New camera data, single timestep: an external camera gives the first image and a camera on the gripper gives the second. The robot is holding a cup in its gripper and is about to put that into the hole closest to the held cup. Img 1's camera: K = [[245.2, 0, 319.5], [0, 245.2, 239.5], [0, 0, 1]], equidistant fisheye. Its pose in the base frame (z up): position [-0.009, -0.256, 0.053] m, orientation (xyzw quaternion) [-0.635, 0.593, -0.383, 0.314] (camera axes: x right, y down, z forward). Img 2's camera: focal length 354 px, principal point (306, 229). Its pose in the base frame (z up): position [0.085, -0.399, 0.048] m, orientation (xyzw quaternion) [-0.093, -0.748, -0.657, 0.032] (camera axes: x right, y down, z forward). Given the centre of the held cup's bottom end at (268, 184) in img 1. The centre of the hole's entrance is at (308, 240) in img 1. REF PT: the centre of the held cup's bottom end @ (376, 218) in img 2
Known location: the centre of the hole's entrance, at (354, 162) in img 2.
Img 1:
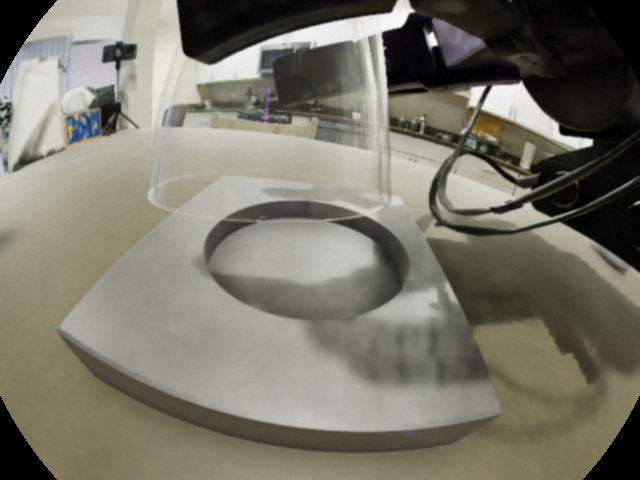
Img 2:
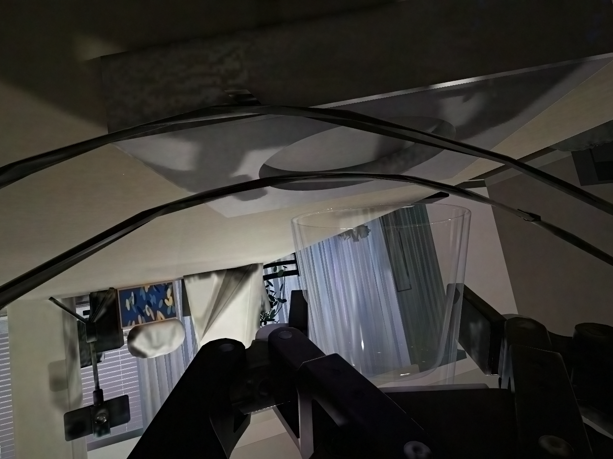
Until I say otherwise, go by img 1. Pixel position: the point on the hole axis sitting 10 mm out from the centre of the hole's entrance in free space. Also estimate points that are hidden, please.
(311, 216)
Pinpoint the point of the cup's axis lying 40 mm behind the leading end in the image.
(279, 62)
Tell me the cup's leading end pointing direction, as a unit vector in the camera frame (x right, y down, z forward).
[-0.10, 0.92, 0.38]
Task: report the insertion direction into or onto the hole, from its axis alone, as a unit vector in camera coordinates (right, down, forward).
[-0.11, 0.85, 0.51]
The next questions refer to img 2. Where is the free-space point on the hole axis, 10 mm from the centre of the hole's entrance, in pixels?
(358, 185)
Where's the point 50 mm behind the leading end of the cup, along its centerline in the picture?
(381, 334)
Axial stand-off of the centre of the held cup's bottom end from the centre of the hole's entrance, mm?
22 mm
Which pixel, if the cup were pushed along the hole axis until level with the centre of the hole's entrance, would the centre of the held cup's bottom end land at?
(366, 169)
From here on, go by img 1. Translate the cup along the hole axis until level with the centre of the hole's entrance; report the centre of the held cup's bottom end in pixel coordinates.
(267, 244)
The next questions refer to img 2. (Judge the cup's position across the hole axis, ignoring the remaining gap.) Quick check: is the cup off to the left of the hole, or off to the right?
It's off to the right.
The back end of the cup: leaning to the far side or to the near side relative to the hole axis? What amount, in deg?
0.0 deg
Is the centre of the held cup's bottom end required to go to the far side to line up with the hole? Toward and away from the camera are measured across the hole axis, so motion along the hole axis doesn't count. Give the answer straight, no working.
No
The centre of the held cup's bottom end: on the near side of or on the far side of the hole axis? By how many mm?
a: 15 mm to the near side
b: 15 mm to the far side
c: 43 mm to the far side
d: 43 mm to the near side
b
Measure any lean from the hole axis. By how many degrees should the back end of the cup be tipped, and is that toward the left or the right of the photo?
8.6°, toward the right.
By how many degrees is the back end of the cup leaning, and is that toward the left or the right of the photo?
8.6°, toward the left.
